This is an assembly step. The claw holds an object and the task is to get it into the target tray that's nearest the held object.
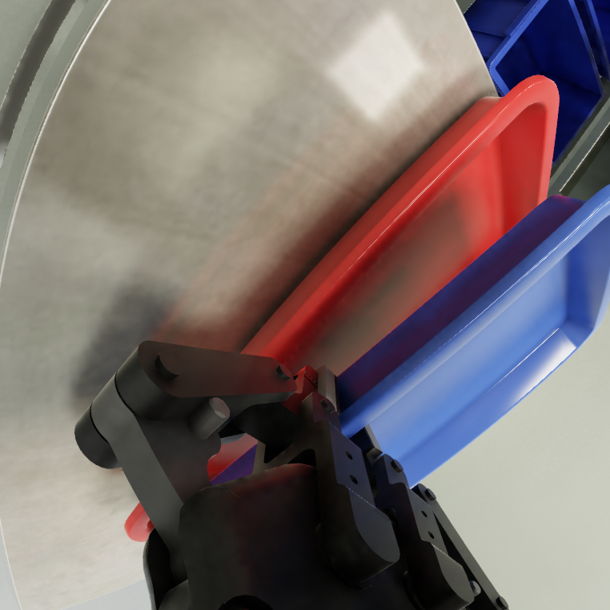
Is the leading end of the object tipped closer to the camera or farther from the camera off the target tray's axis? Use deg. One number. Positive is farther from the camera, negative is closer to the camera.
7

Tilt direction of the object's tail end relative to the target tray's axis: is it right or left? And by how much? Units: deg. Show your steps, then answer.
Leading end at (416,400)
20 mm back along its center line: (435,424)
If it were straight, that would be at (438,421)
The difference has a component of 4.1 px left
At about 1.58 px/mm, that's 4.1 / 1.58 = 2.6 mm
Its tail end leans asin(2.6 / 20) = 7° that way, so its leading end points right
Answer: Left, 7 degrees

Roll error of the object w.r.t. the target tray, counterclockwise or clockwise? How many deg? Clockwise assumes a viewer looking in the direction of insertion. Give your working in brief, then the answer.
Across its leading end, its midline runs from (280,504) to (565,269)
Matched to the target tray, that would run from (282,503) to (566,267)
So it's rolled about 1° clockwise
Answer: Clockwise, 1 degree

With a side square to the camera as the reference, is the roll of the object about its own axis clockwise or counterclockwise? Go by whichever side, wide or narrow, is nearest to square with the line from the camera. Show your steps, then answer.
Across its leading end, its midline runs from (280,504) to (565,269)
Square to the camera, that would run from (262,505) to (562,284)
So it's rolled about 10° counterclockwise
Answer: Counterclockwise

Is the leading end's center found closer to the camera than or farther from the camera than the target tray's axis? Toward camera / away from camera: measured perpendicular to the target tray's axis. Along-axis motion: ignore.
Closer
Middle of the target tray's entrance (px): (385,372)
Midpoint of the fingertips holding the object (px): (322,402)
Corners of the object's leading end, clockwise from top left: (164,515), (569,167), (560,318), (345,493)
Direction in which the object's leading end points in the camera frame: [-0.55, -0.68, 0.49]
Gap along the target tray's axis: 30.6 mm
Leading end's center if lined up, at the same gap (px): (416,404)
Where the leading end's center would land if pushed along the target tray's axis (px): (385,367)
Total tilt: 10 degrees
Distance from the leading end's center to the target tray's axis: 11.1 mm
